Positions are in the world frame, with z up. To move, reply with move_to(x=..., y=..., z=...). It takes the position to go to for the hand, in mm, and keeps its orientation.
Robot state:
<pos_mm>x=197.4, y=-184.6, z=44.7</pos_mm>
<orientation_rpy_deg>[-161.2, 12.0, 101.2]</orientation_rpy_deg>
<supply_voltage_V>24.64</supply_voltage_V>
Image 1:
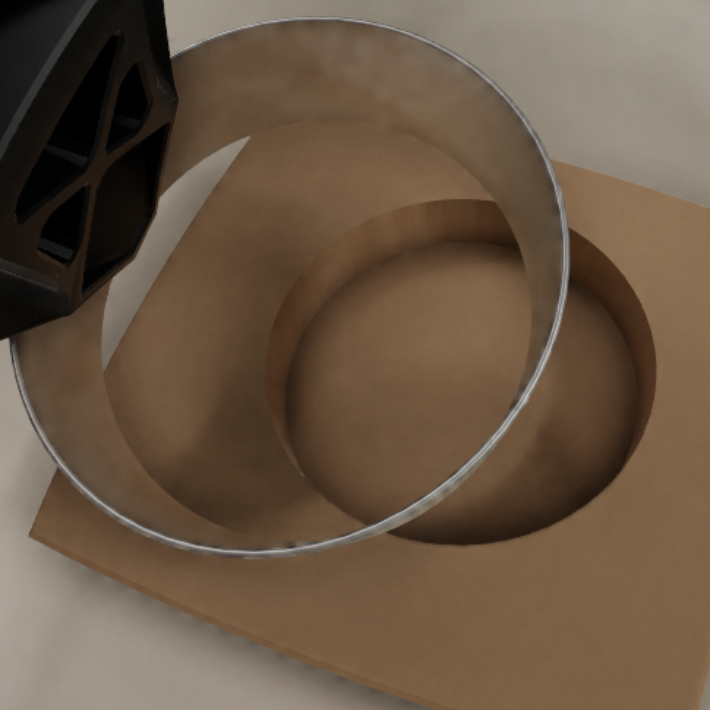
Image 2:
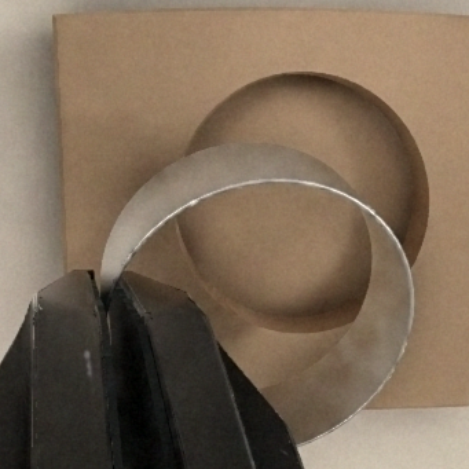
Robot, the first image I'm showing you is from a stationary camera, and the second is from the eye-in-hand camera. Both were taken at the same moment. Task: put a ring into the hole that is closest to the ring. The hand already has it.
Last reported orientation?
[-161.2, 12.0, 101.2]
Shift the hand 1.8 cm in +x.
move_to(x=215.4, y=-184.6, z=44.7)
